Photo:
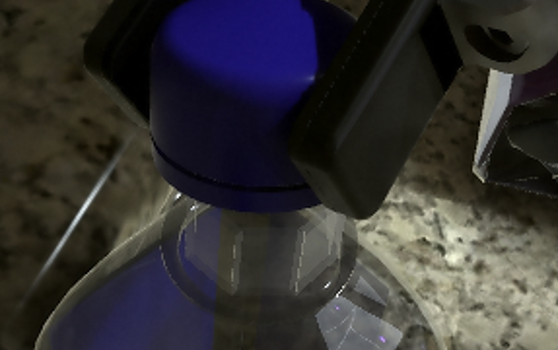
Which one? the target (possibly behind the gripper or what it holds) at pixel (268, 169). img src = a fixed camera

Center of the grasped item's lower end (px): [261, 150]
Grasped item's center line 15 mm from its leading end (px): [264, 59]
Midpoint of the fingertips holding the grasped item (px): [221, 145]
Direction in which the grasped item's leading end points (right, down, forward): [-0.11, 0.83, 0.54]
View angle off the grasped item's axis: 57 degrees
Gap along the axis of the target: 7.3 mm
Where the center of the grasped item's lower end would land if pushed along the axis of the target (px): [258, 181]
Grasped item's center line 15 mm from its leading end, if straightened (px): [268, 80]
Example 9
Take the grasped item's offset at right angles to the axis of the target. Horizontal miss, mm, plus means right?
-1.3 mm
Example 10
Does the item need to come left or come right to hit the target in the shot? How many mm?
Right, 1.3 mm
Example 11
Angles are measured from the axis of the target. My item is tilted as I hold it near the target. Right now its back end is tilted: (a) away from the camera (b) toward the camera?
a
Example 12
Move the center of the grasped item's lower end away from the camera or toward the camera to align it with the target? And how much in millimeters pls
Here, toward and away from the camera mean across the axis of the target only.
2.5 mm away
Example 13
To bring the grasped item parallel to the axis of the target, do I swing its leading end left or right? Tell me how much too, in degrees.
3 degrees left
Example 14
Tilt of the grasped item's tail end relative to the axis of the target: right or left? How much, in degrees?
3 degrees left
